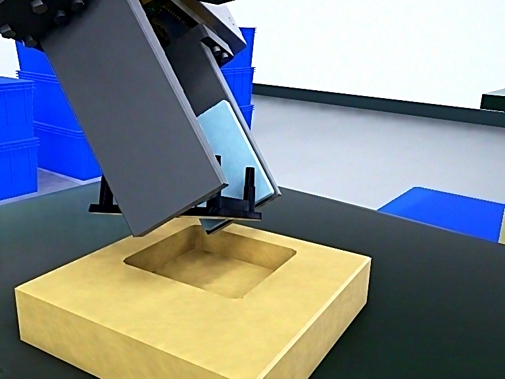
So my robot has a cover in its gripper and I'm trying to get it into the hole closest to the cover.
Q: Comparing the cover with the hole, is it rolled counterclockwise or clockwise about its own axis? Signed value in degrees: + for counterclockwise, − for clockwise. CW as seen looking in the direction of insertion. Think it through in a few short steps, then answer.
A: Across its lower end, its midline runs from (122, 214) to (243, 219)
Matched to the hole, that would run from (128, 215) to (238, 218)
So it's rolled about 9° counterclockwise
So: +9
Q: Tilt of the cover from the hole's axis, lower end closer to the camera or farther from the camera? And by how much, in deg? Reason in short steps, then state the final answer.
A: If it were straight, the cover would be seen about 70° from end-on
It's seen about 91° from end-on
Its tail end leans 91 - 70 = 21° farther from the camera, so its lower end points closer to the camera
So: Closer, 21°
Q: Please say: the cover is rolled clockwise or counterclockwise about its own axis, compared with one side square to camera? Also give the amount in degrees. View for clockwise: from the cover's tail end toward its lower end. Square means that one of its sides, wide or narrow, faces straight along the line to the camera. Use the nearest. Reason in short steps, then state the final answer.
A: Across its lower end, its midline runs from (122, 214) to (243, 219)
Square to the camera, that would run from (109, 214) to (248, 219)
So it's rolled about 29° clockwise
So: Clockwise, 29°
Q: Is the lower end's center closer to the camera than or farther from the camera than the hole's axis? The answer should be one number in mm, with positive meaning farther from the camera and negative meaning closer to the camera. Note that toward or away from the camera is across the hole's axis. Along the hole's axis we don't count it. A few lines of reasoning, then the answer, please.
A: Lower end at (180, 216), hole at (212, 256)
Gap along the axis ≈ 17.0 mm
Pushed straight in, it lands at (180, 265)
Its miss has a component of 8.6 px closer to the camera
Scale that way ≈ 1.27 px/mm
Offset = 8.6 / 1.27 = 6.8 mm
So: -6.8
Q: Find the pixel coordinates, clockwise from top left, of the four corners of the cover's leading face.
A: (83, 212), (216, 216), (265, 220), (153, 216)
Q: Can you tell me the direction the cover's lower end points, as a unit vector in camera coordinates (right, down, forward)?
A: [-0.04, 1.00, -0.07]
